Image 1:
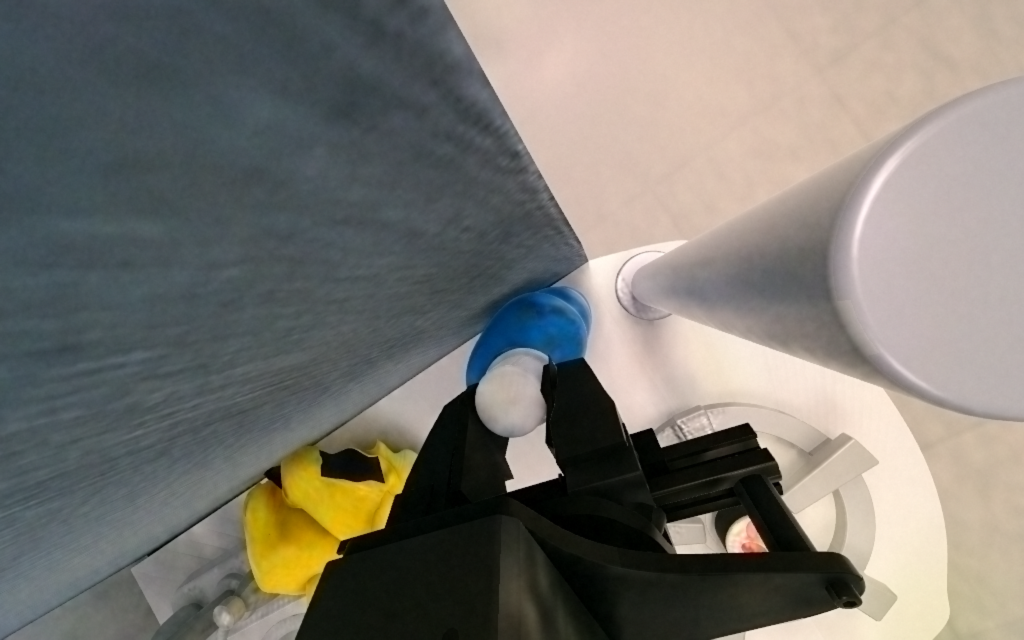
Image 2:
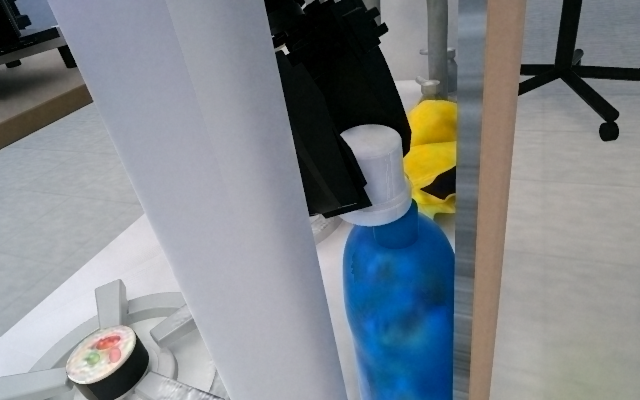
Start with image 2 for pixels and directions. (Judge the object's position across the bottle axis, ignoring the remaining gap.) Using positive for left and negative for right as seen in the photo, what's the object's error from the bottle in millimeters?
+7.0 mm
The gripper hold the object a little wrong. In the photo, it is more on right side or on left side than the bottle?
Left side
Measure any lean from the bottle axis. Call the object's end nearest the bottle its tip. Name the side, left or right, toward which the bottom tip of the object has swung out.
left
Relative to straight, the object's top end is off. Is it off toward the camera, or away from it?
toward
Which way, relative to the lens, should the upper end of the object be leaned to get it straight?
Away from the lens
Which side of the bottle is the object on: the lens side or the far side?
the lens side
